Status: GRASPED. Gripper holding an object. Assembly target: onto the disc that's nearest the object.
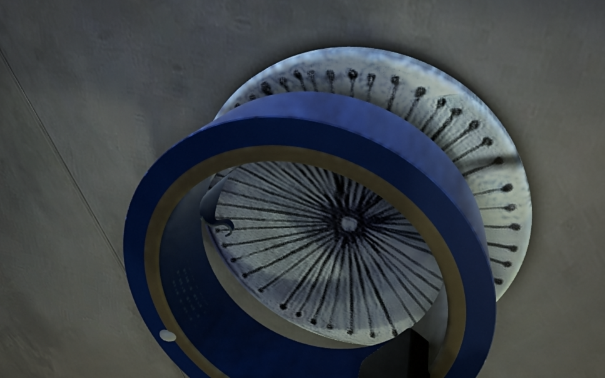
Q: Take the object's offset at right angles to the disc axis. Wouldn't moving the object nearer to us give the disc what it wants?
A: Yes
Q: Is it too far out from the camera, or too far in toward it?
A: Too far out from the camera, 6.4 mm.
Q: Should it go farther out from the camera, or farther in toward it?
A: Farther in toward the camera, 6.4 mm.
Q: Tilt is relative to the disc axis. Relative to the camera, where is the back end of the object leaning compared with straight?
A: Toward the camera
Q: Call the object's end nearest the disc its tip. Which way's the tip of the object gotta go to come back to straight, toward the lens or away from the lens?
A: Toward
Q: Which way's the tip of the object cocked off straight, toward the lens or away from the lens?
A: Away
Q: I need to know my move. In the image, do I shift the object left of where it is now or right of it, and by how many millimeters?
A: Right of it, 5.5 mm
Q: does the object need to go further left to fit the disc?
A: no
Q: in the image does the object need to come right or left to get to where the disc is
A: right
